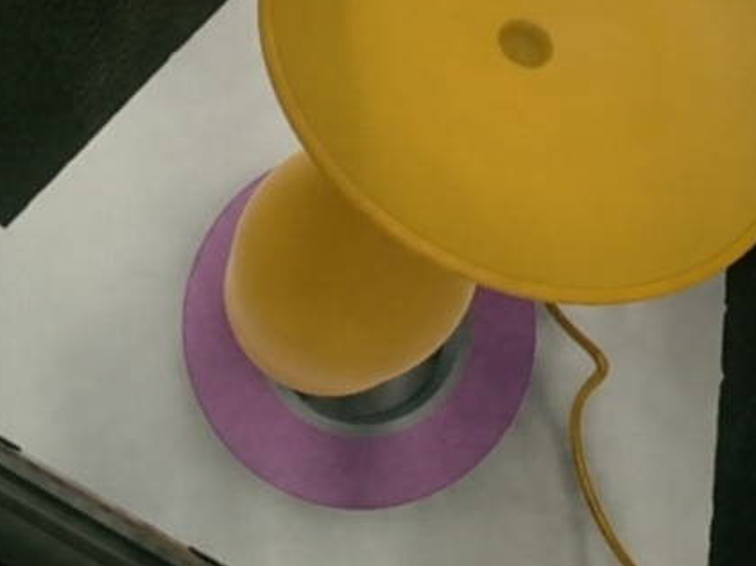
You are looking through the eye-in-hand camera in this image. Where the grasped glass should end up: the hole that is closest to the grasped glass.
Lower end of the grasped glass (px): (328, 288)
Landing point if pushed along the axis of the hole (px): (325, 289)
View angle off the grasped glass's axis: 16°
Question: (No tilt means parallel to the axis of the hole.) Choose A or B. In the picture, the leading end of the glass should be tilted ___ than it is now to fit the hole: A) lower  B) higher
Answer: B
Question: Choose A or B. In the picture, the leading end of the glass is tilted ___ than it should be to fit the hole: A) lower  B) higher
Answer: A
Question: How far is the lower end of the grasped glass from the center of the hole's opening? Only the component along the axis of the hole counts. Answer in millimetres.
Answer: Can't tell exactly when looking along the axis: about 0 to 22 mm. A look from the side would settle it.
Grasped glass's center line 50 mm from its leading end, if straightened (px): (350, 286)
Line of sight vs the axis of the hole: 12°
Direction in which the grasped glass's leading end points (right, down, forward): [-0.13, 0.32, 0.94]
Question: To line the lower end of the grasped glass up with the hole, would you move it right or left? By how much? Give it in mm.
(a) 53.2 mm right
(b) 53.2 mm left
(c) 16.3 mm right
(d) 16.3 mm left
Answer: c
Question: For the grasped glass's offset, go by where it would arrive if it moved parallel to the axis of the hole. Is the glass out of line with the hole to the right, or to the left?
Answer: left
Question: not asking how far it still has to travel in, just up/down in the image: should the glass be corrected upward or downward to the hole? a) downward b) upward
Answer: a
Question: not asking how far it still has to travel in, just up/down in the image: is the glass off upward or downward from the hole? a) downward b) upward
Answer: b
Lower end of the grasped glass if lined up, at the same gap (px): (368, 321)
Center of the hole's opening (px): (364, 320)
